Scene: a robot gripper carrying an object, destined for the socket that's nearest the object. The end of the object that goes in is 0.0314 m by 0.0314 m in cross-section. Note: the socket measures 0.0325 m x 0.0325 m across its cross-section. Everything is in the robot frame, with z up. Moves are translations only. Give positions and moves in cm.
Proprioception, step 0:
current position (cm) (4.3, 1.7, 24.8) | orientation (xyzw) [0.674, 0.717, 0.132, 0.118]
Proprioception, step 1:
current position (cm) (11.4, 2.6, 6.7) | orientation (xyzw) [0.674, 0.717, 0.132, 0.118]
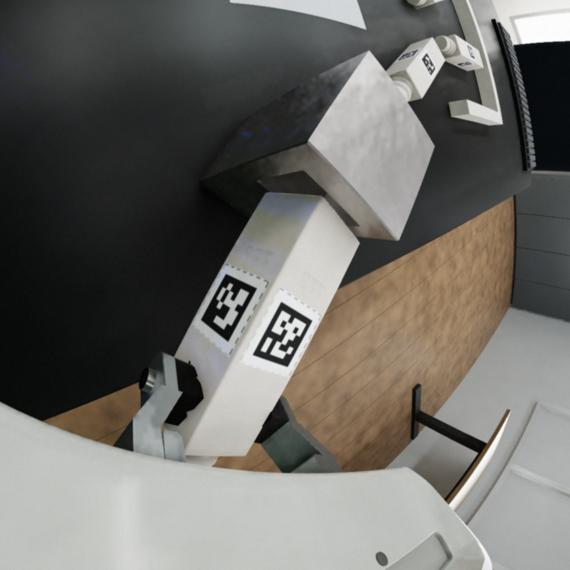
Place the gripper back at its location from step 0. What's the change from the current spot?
(-7.1, -0.9, 18.1)
